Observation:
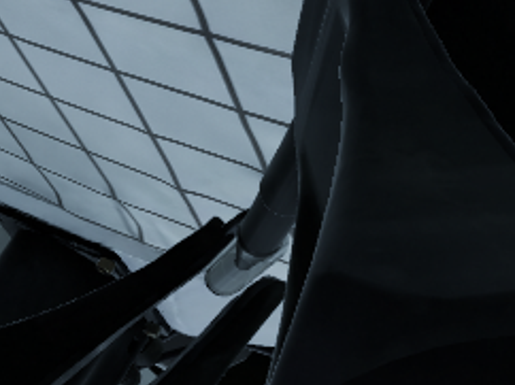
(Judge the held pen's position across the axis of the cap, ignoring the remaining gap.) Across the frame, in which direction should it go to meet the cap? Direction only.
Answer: right
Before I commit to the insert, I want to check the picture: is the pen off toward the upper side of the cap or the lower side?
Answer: It's off toward the lower side in the picture.
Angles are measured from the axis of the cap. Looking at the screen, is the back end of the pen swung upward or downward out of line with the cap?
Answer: upward
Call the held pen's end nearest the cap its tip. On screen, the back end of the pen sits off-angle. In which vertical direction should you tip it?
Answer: Down
